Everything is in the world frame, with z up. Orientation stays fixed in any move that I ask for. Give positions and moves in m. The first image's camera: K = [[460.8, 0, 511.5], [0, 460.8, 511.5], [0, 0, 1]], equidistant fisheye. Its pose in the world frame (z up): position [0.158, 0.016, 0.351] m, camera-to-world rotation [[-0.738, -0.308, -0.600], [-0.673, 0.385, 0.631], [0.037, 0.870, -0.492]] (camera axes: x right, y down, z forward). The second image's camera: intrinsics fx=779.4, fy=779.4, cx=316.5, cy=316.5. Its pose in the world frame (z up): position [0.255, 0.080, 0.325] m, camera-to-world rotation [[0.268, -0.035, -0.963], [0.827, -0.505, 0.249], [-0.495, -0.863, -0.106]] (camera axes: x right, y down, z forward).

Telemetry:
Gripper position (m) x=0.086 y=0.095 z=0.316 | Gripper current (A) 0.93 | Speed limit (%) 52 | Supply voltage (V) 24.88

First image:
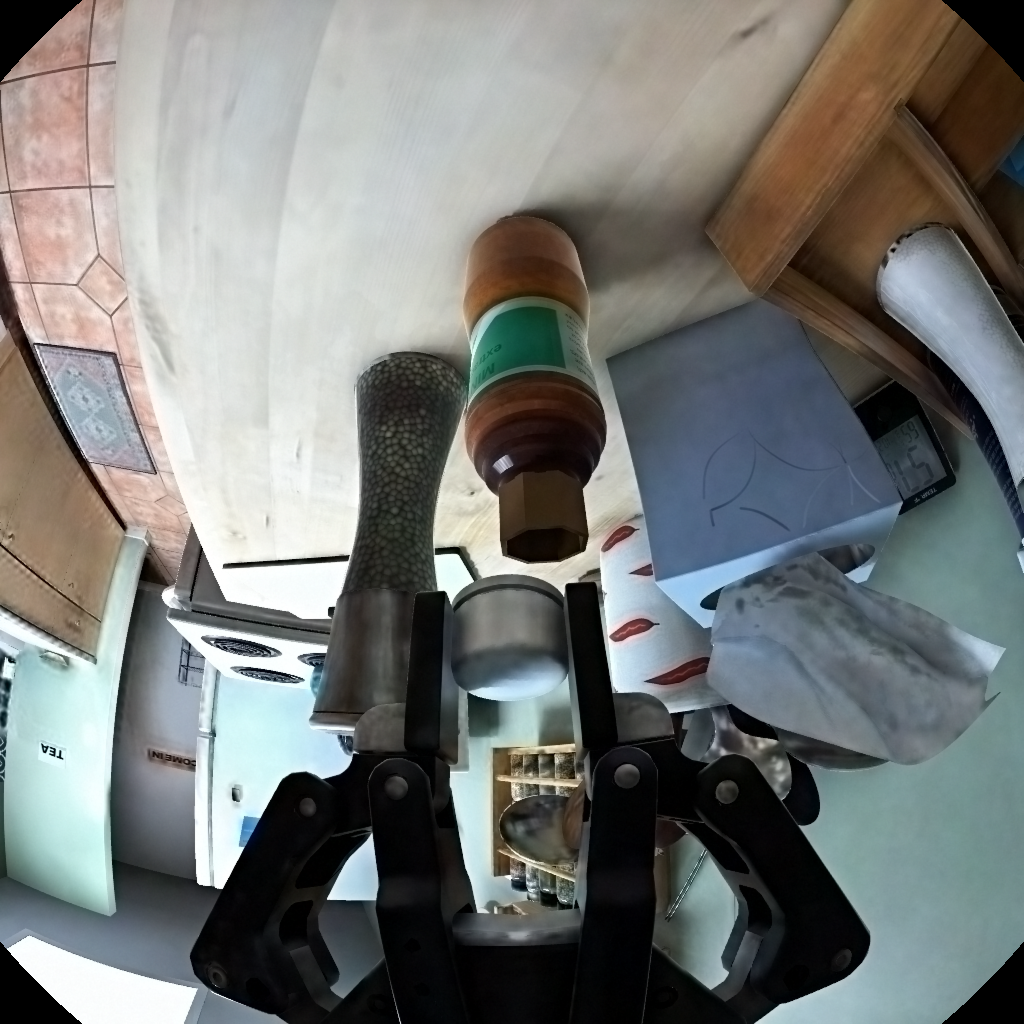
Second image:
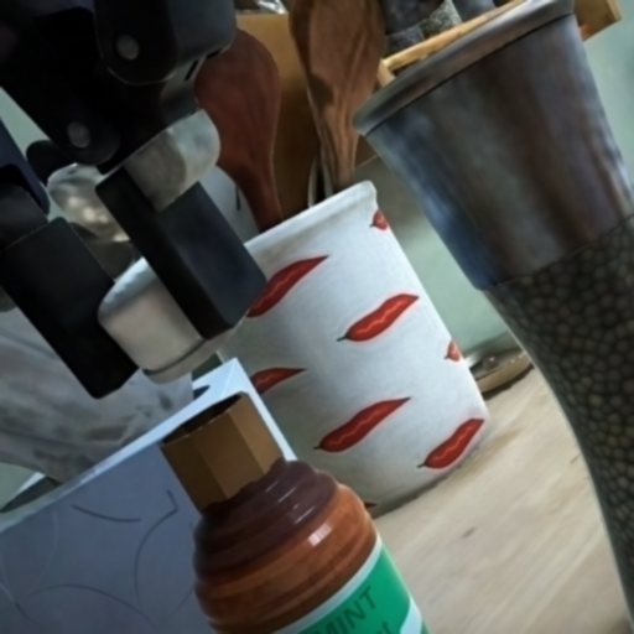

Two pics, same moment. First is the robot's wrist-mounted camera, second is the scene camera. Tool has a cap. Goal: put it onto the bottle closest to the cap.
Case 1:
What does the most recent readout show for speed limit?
52%
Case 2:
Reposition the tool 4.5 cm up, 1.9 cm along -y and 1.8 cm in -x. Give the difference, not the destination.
x=-0.018 y=-0.019 z=0.045
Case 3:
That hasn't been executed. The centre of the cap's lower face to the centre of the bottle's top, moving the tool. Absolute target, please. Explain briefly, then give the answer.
Now at x=0.086 y=0.095 z=0.316
Move by x=-0.005 y=-0.009 z=-0.017
x: 0.086 - 0.005 = 0.081
y: 0.095 - 0.009 = 0.086
z: 0.316 - 0.017 = 0.299
Answer: x=0.081 y=0.086 z=0.299
